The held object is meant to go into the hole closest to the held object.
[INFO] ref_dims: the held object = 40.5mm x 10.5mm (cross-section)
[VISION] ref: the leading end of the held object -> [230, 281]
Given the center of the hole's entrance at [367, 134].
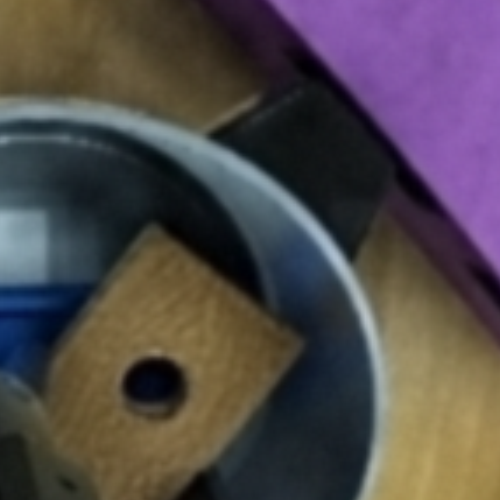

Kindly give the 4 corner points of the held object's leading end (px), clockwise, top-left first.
[151, 219], [296, 331], [310, 341], [155, 223]
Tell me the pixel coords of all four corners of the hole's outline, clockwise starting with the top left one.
[291, 60], [313, 61], [438, 208], [410, 197]
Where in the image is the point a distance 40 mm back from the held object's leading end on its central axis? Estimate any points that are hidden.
[112, 429]
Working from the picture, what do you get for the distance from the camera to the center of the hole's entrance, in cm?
15.2 cm
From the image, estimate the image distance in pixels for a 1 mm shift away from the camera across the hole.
1.2
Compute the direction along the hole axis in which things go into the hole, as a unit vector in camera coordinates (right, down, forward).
[0.70, -0.72, 0.03]
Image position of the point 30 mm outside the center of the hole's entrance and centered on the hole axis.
[267, 241]
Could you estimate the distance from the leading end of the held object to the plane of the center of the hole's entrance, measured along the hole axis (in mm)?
40.9 mm
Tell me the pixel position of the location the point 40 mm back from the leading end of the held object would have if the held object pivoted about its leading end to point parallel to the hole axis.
[96, 414]
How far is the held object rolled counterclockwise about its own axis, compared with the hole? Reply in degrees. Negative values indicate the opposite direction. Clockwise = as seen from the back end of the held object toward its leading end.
10
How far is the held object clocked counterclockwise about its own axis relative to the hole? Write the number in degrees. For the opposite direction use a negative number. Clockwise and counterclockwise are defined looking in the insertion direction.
10
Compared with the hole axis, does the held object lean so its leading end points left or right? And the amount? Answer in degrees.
Left, 7°
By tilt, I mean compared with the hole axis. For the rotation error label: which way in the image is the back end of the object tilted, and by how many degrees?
Right, 7°
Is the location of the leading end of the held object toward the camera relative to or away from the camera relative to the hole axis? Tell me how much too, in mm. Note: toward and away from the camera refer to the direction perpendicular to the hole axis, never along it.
Unclear from this view: somewhere between 4.0 mm toward and 9.0 mm away. I'd look again from closer, or from another side.
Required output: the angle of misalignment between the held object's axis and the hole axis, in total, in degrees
7°
